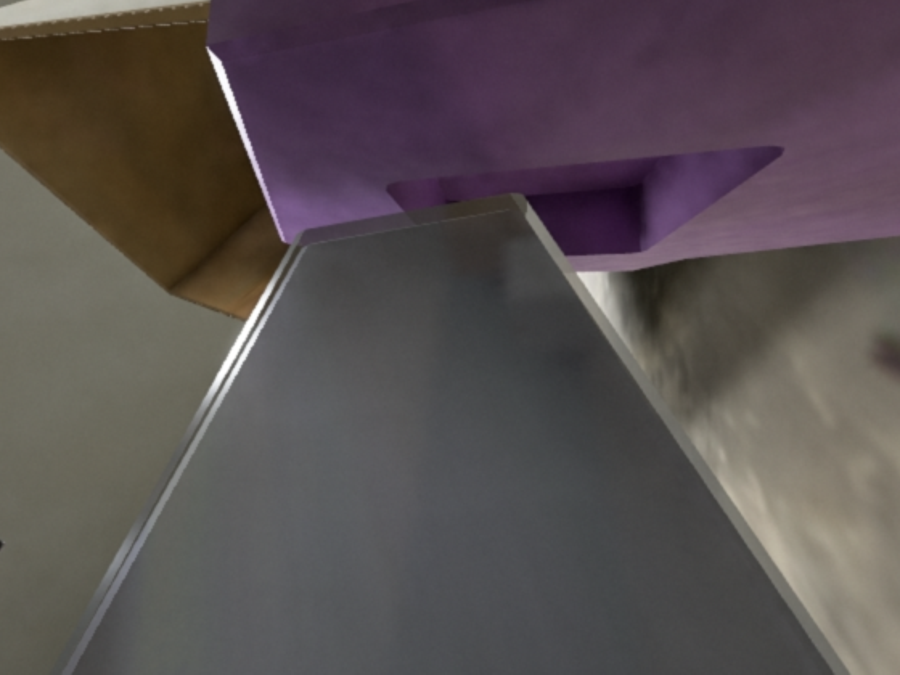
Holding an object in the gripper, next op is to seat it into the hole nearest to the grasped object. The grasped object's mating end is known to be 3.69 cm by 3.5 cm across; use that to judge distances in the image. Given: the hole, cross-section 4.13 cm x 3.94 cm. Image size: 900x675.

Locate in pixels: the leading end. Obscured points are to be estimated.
(428, 270)
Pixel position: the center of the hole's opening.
(547, 227)
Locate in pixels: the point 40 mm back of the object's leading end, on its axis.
(451, 596)
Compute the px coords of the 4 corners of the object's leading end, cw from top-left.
(286, 230), (531, 186), (522, 296), (371, 316)
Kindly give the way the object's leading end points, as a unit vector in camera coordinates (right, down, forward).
[-0.06, -0.90, 0.43]
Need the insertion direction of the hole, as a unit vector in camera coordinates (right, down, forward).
[0.01, -0.99, 0.14]
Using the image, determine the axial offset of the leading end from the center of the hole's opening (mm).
7 mm
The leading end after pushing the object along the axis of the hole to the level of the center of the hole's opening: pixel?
(429, 228)
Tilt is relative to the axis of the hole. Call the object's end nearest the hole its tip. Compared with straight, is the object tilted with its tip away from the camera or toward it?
It's tilted with its tip away from the camera.
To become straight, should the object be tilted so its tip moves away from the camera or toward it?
It should be tilted so its tip moves toward the camera.
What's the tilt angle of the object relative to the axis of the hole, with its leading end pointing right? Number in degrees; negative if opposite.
-6.9
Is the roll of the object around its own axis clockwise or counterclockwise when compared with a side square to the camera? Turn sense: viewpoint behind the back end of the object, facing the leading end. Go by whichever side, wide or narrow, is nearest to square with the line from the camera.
counterclockwise
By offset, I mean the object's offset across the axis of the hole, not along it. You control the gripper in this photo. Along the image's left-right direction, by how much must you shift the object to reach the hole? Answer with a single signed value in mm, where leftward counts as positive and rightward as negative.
-18 mm
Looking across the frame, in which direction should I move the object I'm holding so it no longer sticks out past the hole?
To the right.
